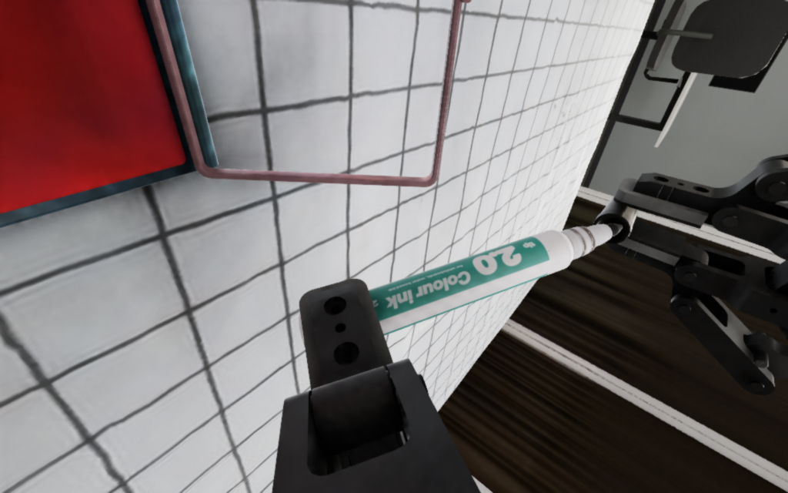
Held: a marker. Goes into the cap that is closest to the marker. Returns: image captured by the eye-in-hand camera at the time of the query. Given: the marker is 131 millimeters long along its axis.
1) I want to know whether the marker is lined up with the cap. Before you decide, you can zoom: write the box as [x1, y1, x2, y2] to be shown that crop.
[550, 150, 700, 300]
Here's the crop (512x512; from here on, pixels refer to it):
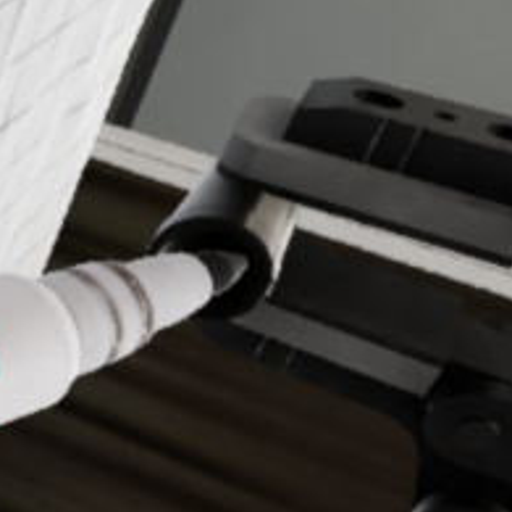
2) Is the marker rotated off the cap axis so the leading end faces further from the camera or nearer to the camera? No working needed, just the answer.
nearer
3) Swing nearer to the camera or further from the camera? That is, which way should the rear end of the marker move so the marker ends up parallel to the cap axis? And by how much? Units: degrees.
12.7° nearer
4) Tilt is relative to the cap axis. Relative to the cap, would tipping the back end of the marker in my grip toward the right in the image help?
Yes
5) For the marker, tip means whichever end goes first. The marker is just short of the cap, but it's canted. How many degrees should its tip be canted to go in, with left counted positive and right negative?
+30.2°
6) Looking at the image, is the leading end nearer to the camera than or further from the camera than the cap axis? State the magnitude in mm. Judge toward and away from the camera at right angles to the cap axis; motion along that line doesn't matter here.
15 mm nearer
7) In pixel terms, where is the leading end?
x=242, y=260
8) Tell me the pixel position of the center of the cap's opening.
x=205, y=271
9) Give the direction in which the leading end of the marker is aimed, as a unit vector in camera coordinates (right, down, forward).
[0.93, -0.30, 0.20]
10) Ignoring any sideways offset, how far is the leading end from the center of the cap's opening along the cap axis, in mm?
25 mm
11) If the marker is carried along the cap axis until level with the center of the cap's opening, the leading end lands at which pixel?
x=282, y=187
